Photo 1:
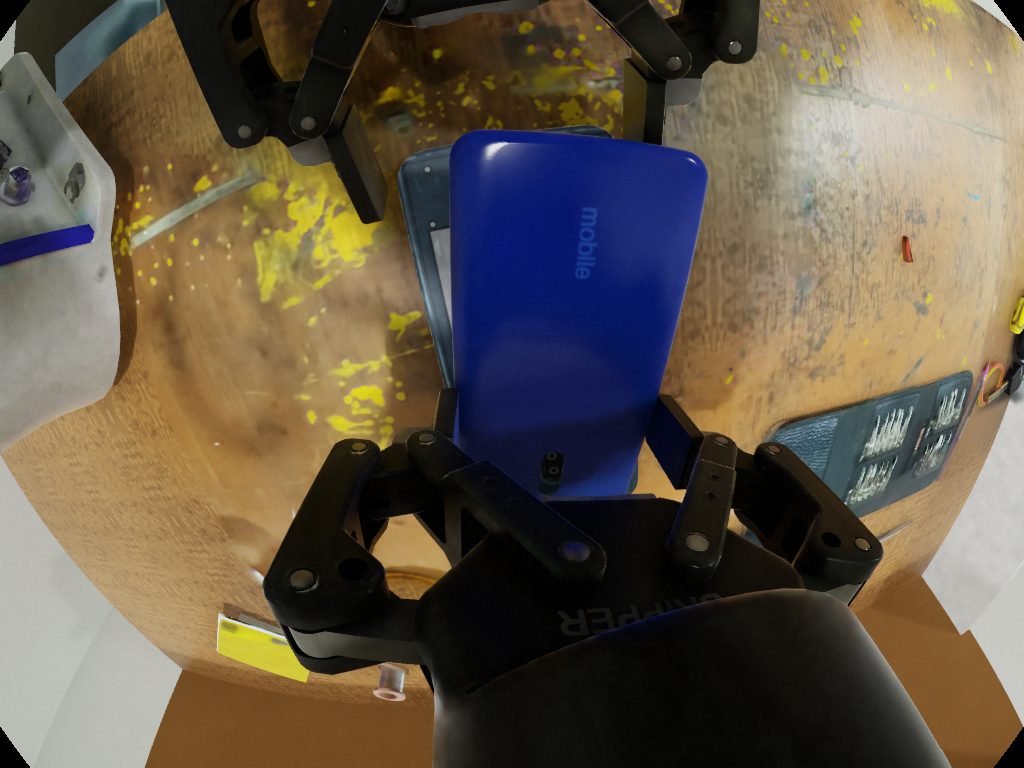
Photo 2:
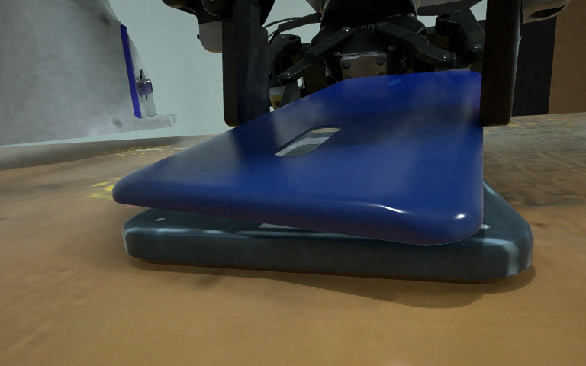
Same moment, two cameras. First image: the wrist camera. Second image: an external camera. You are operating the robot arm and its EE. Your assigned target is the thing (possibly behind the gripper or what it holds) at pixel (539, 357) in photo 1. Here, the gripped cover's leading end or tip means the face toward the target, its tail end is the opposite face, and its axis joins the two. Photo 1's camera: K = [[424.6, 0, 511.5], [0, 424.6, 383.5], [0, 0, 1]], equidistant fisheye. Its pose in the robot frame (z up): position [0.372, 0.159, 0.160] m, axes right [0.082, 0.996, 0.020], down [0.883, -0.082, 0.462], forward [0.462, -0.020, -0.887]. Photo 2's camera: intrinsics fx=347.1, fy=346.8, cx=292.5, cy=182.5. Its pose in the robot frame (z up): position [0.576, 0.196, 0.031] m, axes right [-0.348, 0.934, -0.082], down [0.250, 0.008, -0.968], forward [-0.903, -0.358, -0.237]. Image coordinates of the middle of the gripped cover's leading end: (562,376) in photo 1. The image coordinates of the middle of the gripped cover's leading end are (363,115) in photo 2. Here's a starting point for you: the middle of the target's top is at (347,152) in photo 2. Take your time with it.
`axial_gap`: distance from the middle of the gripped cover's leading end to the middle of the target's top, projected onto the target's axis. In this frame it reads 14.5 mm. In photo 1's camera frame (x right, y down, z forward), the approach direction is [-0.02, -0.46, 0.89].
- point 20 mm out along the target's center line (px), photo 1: (543,380)
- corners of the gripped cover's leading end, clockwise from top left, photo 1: (449,129), (710,155), (618,512), (462,515)
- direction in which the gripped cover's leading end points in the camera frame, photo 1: [-0.04, -0.58, 0.81]
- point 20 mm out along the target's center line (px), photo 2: (344,101)
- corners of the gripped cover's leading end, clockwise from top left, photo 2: (96,200), (338,86), (482,77), (483,254)
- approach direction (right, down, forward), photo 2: [0.08, 0.97, 0.24]
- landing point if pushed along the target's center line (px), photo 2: (364,153)
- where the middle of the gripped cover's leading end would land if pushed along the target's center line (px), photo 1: (557,359)
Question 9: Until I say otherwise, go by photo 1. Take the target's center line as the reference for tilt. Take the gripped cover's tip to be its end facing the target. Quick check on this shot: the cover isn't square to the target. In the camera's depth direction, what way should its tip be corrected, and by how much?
Away from the camera, 8.4°
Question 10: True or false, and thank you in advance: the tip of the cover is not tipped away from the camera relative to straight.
True
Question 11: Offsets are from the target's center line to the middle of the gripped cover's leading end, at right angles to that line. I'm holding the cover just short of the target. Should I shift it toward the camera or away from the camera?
I should shift it toward the camera.
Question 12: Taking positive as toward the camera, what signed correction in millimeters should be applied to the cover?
+3.0 mm
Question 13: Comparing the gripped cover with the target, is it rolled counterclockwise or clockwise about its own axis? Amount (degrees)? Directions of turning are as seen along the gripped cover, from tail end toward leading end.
11.4° clockwise
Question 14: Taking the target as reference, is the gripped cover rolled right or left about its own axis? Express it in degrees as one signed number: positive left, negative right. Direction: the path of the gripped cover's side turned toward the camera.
-11.4
